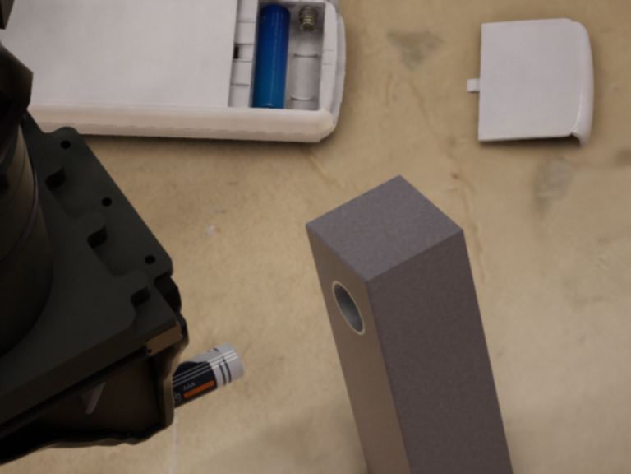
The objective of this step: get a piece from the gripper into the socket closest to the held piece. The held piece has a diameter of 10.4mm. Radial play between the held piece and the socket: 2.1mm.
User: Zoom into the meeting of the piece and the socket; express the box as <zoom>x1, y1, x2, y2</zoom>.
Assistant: <zoom>80, 110, 380, 410</zoom>
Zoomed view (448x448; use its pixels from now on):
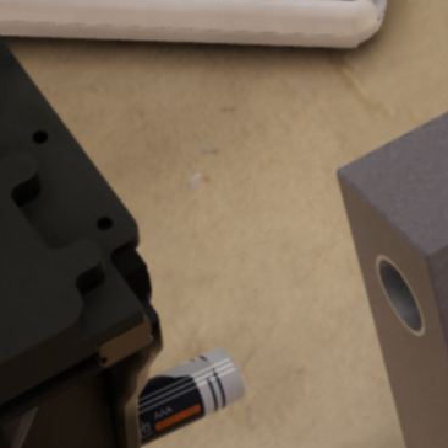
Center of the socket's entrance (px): (400, 295)
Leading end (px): (232, 372)
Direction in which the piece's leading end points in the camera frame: [0.85, -0.38, 0.35]
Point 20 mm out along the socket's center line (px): (305, 346)
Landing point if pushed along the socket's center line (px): (384, 290)
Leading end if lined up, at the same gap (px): (246, 378)
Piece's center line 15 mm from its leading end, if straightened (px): (160, 411)
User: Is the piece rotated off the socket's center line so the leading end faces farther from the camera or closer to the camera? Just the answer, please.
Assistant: Farther
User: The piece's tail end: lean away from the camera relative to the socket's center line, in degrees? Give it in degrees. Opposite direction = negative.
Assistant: -4
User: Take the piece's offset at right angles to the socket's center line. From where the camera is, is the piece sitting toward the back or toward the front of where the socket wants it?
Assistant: back
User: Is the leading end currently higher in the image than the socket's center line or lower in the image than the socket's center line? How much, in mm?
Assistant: Higher, 2 mm
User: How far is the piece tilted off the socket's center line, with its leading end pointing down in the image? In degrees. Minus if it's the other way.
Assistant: 3
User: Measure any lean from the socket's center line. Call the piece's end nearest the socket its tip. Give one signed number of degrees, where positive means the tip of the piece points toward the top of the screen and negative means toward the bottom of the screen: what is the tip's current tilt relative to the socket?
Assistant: -3
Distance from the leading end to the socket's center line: 7 mm
